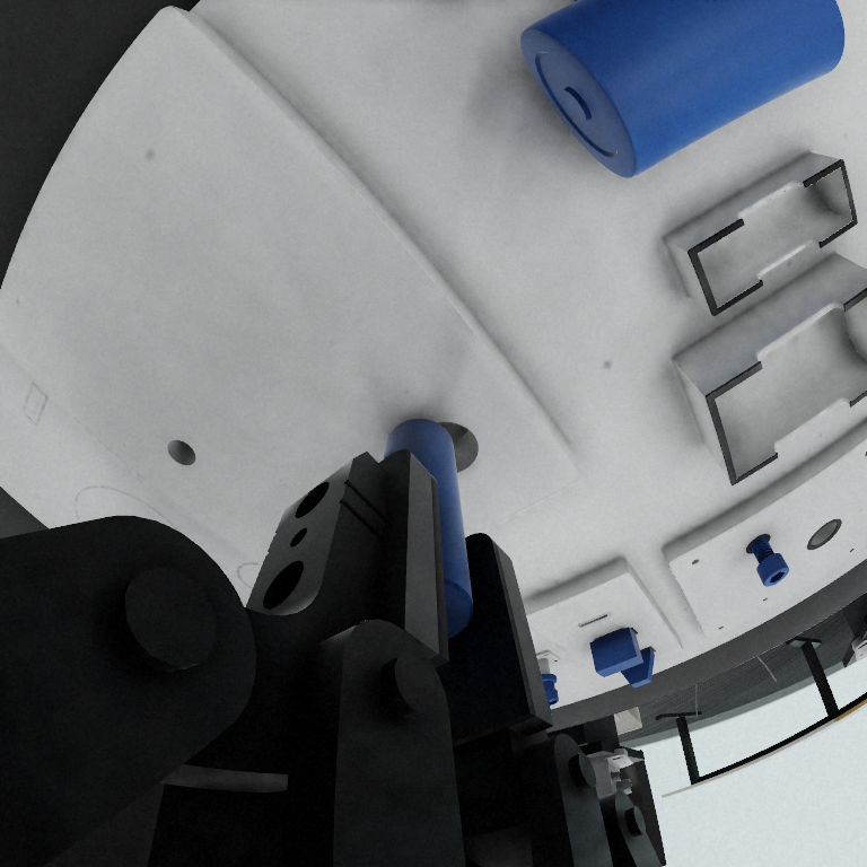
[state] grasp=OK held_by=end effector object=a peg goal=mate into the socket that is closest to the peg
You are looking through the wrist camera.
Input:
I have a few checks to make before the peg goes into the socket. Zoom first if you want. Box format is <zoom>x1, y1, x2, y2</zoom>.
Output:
<zoom>290, 340, 500, 550</zoom>
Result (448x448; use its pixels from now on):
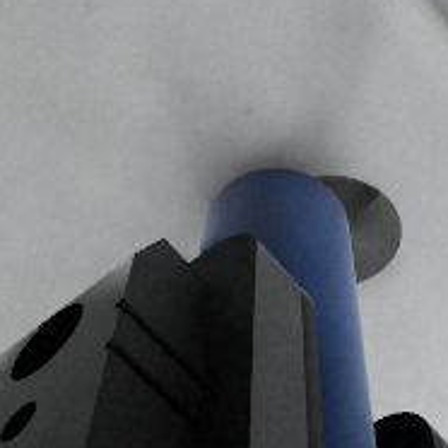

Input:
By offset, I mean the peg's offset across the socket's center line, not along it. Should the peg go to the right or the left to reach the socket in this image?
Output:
The right

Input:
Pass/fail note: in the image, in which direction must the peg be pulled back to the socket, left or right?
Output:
Right
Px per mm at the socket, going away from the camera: 6.7

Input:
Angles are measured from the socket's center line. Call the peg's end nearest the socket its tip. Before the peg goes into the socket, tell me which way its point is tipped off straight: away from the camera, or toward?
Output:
Away

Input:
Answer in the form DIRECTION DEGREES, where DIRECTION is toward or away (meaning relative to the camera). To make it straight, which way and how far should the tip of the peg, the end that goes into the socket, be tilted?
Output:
toward 11

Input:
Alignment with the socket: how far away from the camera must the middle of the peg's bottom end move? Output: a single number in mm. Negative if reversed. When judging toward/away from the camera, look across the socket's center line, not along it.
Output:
4.1
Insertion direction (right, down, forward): [0.00, -0.61, 0.80]
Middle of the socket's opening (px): [328, 235]
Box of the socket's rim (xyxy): [256, 176, 400, 288]
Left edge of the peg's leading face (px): [203, 232]
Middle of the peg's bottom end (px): [276, 232]
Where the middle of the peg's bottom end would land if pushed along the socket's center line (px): [277, 207]
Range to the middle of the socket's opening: 11.0 cm
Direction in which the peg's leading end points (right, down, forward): [-0.02, -0.45, 0.89]
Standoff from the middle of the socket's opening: 4.4 mm
